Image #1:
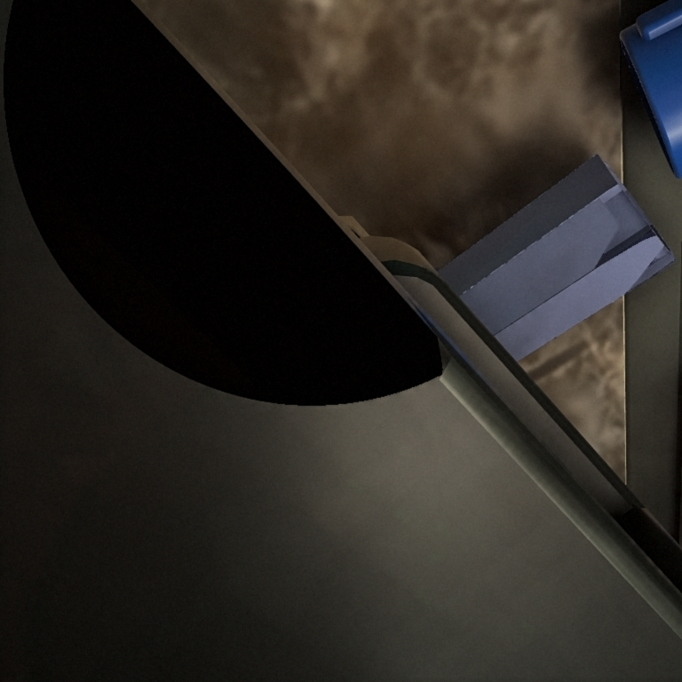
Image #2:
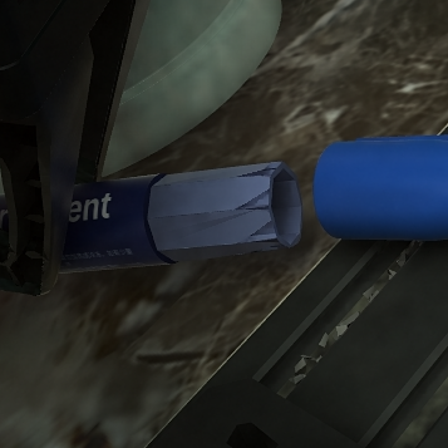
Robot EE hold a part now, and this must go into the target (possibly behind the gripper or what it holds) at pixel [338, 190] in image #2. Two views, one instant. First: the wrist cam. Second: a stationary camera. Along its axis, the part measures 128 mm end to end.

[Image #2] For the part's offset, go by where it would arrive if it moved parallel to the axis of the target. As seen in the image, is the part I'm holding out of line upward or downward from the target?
downward
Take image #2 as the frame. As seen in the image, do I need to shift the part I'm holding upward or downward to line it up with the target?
upward
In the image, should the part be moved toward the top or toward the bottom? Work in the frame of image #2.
Top
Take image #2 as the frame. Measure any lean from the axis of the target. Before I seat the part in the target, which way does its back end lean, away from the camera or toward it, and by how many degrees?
Toward the camera, by 12 degrees.
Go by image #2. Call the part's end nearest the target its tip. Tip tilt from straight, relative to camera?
12° away from the camera.
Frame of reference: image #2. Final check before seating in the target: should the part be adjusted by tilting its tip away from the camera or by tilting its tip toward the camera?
It should be adjusted by tilting its tip 12° toward the camera.
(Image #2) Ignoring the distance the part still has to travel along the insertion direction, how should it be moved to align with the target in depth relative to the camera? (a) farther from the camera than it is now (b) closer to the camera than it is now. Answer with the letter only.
a
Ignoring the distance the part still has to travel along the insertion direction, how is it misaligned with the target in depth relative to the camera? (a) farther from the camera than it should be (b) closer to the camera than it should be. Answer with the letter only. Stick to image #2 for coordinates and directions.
b
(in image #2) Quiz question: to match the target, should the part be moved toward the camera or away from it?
Away from it
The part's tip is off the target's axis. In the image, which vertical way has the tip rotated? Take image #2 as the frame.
Up
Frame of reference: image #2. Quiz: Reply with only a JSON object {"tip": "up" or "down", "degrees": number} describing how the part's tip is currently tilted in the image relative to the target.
{"tip": "up", "degrees": 6}
